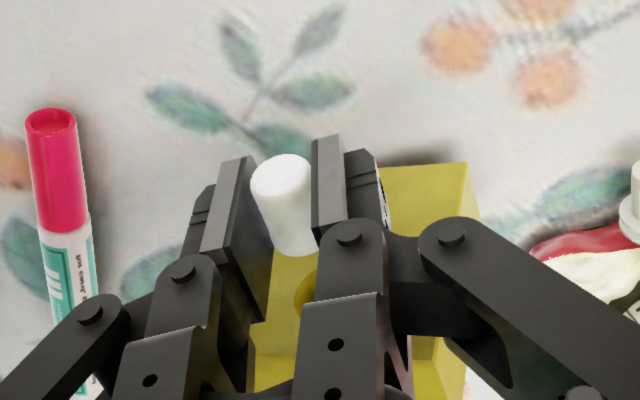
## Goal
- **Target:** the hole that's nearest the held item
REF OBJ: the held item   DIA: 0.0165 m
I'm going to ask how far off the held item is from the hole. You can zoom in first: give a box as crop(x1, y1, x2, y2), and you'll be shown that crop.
crop(180, 140, 430, 390)
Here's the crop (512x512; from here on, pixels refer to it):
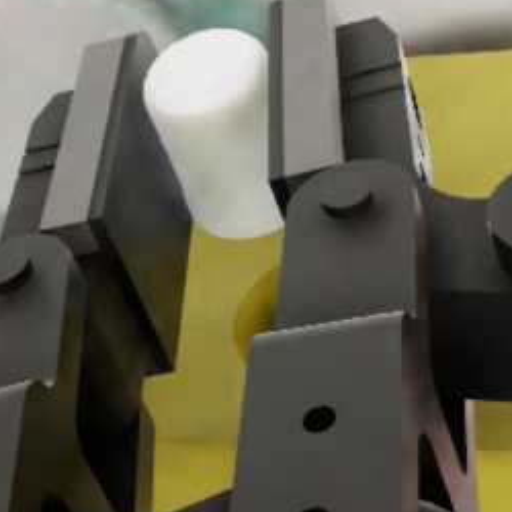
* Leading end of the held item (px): [255, 185]
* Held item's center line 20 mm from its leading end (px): [201, 67]
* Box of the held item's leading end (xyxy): [189, 134, 321, 239]
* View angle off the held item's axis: 46°
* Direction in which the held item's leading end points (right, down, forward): [0.28, 0.68, 0.67]
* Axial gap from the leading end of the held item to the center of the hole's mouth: 20 mm
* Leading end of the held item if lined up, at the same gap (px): [262, 204]
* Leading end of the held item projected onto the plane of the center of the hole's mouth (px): [305, 293]
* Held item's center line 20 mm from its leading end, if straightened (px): [197, 61]

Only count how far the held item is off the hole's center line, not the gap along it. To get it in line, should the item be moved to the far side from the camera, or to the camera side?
To the camera side, 4 mm.

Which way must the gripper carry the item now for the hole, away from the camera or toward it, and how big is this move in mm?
Toward the camera, 4 mm.

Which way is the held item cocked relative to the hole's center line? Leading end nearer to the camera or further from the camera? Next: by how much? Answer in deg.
Further, 3°

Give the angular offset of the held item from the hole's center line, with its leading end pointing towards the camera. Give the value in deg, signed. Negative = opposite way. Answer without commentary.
-3
